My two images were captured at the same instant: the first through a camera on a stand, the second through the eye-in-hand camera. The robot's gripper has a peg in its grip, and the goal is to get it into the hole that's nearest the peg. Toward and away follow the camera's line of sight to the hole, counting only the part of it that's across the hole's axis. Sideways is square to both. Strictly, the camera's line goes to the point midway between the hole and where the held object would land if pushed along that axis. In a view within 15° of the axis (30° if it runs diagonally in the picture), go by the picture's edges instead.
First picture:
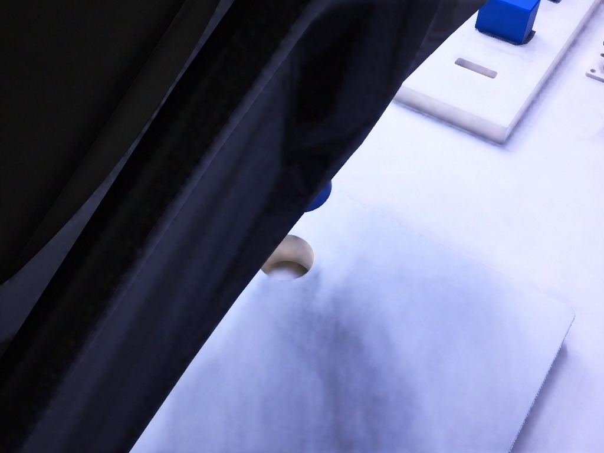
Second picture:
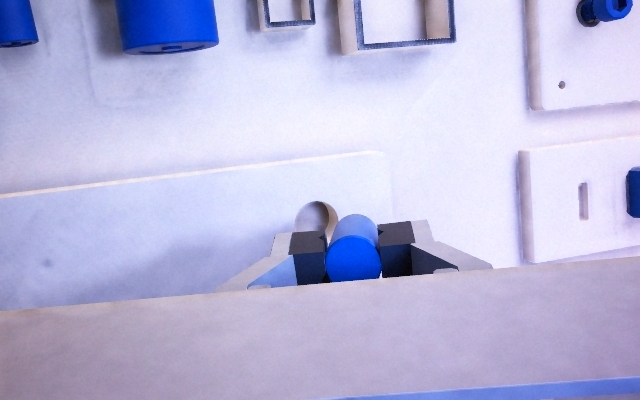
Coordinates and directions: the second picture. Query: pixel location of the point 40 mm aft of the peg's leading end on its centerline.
(353, 257)
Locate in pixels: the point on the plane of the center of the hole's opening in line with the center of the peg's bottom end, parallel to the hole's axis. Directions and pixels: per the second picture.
(336, 224)
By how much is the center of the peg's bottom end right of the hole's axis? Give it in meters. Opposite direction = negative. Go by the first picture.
0.005
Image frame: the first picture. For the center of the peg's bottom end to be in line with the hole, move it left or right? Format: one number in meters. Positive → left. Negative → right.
0.005
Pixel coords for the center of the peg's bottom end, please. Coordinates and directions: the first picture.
(304, 188)
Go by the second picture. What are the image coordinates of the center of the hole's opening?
(316, 223)
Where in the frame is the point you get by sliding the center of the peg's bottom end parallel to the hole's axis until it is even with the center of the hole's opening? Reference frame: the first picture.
(303, 242)
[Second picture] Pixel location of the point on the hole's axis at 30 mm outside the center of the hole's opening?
(338, 237)
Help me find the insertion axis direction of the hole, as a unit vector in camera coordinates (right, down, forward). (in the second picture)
[-0.25, -0.12, 0.96]
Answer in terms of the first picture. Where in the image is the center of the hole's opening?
(285, 256)
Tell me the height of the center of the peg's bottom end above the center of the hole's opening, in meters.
0.025 m
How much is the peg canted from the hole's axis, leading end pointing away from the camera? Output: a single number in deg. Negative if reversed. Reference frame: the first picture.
14
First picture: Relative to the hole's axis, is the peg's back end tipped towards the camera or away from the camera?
Towards
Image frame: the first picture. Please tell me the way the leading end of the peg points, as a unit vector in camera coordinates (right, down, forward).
[0.21, 0.42, 0.88]
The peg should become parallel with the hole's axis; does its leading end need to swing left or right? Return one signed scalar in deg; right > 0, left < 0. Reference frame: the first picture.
-13
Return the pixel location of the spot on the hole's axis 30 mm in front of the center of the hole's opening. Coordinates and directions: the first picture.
(285, 190)
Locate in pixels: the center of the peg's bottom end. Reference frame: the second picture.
(355, 236)
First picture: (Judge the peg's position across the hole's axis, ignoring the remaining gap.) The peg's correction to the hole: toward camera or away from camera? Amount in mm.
Toward camera, 6 mm.
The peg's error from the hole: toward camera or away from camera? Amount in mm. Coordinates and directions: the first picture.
Away from camera, 6 mm.
